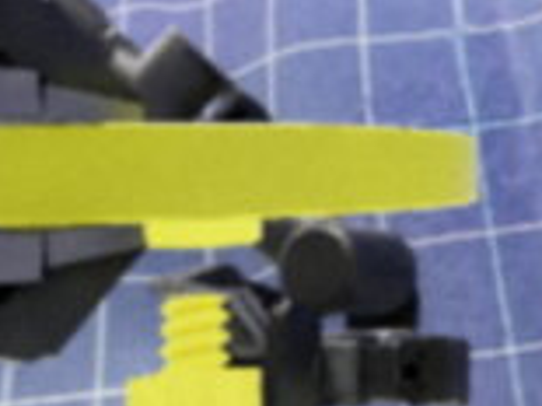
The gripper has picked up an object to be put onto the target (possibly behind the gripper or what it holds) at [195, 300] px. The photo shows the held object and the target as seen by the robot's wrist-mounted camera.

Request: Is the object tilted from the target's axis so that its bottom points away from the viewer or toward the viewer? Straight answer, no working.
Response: away

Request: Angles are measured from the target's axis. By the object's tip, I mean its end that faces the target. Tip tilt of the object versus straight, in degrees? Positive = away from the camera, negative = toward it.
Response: +19°

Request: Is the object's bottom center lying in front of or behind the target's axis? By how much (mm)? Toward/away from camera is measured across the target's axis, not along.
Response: Can't tell exactly from this view: probably between 19.0 mm in front and 9.0 mm behind. A closer look or another angle would help.

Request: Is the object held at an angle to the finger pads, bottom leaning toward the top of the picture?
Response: no

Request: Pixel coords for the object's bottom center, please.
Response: (200, 242)

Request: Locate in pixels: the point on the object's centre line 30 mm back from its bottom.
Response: (199, 156)

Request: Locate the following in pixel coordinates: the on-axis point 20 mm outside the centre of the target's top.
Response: (195, 242)

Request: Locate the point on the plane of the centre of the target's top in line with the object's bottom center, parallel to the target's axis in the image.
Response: (200, 300)
